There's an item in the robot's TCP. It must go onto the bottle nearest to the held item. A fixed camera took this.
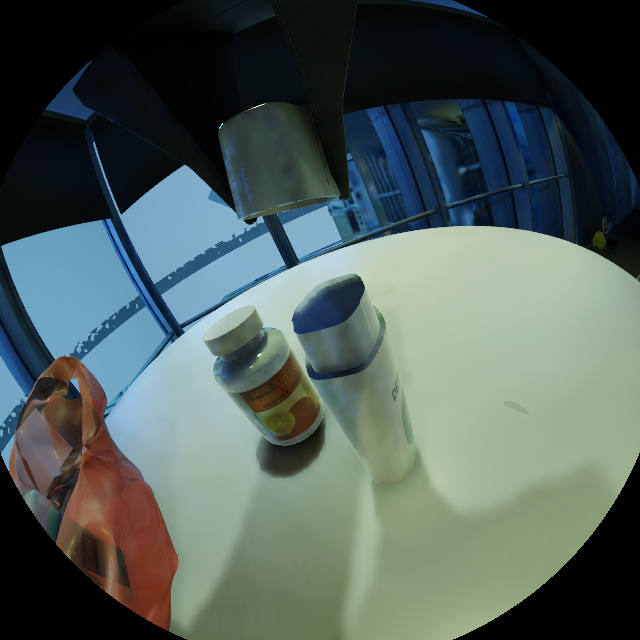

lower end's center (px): (295, 206)
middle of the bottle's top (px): (329, 298)
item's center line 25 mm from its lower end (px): (278, 135)
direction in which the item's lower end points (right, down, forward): [0.22, 0.88, 0.42]
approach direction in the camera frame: [0.38, 0.83, 0.42]
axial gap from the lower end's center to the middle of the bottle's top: 32.0 mm
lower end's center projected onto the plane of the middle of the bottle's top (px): (332, 293)
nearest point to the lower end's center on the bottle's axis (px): (290, 208)
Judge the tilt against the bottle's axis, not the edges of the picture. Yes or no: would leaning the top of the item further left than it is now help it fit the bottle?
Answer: yes
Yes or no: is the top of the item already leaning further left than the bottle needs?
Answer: no
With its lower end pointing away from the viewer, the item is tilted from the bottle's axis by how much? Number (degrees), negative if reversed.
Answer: 0
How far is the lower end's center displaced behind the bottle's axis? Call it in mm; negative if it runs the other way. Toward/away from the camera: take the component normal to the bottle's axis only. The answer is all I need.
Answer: 2.7
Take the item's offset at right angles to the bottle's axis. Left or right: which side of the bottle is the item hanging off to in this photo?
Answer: right
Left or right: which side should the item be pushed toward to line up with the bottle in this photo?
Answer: left
